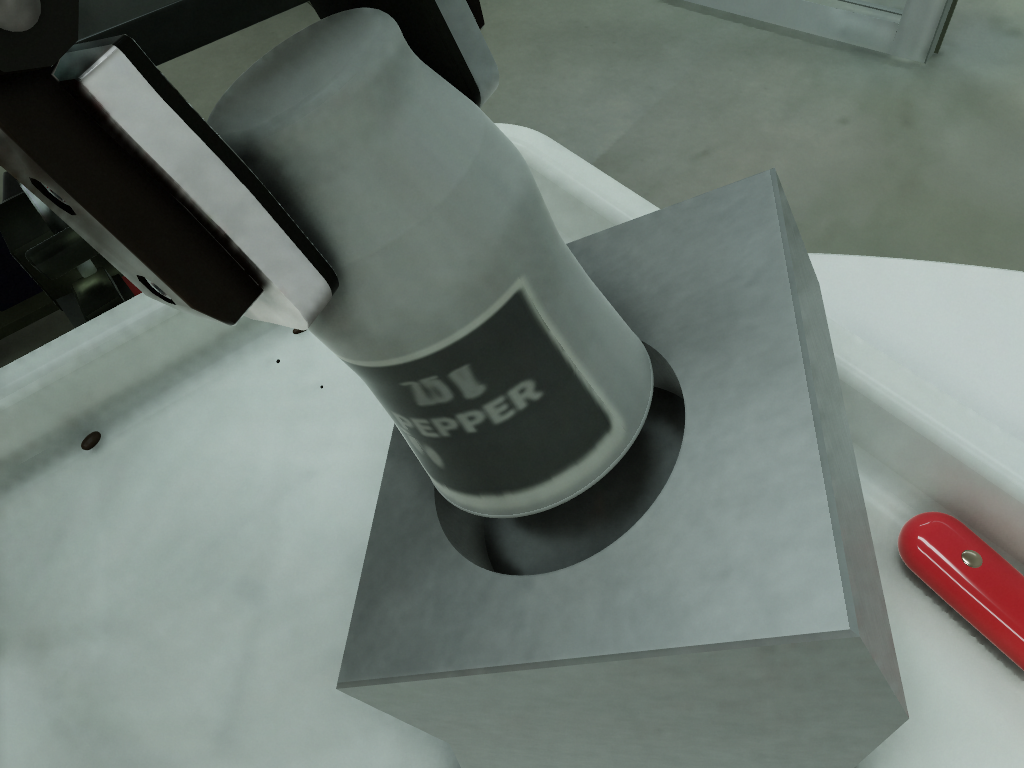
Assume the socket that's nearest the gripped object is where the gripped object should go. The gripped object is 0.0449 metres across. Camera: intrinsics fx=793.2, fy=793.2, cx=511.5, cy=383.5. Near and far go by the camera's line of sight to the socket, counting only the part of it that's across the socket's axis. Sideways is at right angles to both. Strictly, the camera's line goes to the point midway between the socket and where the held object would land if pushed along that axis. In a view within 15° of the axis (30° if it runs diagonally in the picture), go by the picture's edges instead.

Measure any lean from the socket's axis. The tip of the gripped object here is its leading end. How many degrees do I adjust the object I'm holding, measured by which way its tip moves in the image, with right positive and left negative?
4°
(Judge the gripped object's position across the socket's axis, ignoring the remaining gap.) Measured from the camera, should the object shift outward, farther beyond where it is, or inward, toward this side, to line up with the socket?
Inward
